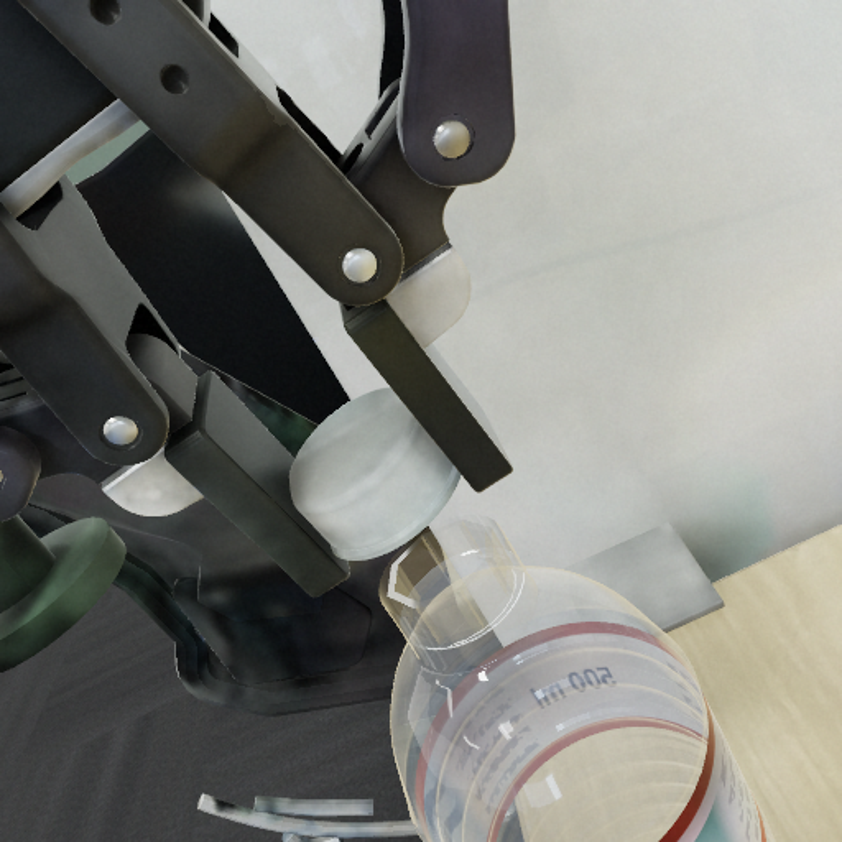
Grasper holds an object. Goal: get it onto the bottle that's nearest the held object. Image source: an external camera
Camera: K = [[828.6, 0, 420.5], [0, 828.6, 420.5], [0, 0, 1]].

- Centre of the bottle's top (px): (440, 561)
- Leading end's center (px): (392, 490)
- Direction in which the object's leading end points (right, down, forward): [0.55, 0.67, 0.50]
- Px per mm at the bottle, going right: 5.6
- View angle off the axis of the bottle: 56 deg
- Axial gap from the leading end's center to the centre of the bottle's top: 17.3 mm
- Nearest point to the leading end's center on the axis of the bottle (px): (394, 489)
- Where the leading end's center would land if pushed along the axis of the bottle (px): (438, 563)
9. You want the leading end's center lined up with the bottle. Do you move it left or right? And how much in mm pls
Right, 0.4 mm
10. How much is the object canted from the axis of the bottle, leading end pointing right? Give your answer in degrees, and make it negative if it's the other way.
8
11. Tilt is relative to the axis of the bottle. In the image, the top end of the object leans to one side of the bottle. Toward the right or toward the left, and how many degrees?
Toward the left, 8°
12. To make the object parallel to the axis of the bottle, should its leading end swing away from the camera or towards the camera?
Towards
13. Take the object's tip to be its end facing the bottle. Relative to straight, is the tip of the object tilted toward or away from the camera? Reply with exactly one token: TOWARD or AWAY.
AWAY
